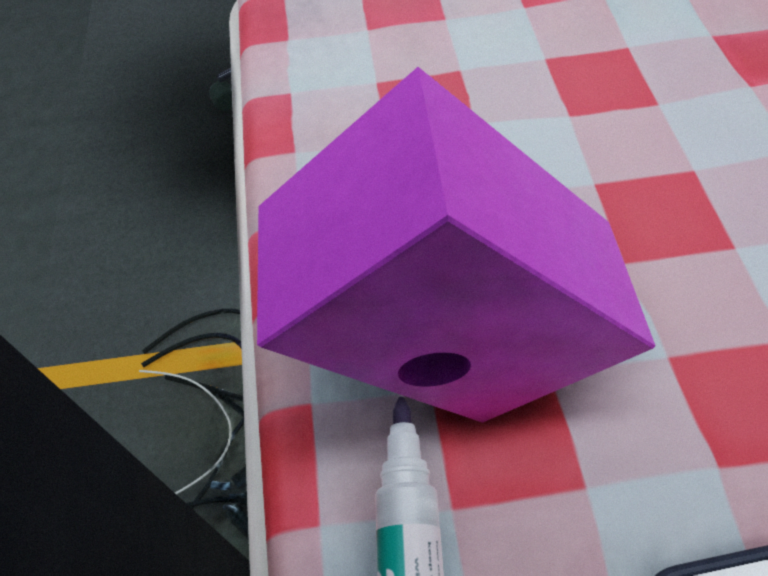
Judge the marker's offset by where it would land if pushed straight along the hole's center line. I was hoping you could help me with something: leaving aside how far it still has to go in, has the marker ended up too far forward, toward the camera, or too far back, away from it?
back

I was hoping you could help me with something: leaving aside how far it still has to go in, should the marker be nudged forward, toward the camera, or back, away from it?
forward

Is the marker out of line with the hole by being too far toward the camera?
No

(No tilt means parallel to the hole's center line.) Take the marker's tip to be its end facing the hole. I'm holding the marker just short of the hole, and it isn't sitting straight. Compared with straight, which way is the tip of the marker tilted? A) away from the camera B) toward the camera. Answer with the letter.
B

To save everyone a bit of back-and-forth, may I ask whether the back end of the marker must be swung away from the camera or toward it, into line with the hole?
Toward

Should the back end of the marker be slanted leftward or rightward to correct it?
It should be slanted rightward.

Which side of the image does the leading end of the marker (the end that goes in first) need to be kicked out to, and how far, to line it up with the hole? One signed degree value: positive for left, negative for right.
4.0°

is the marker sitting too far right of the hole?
no

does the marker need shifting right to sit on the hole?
yes

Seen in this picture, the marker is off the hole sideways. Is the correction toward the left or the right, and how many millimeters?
Toward the right, 10 mm
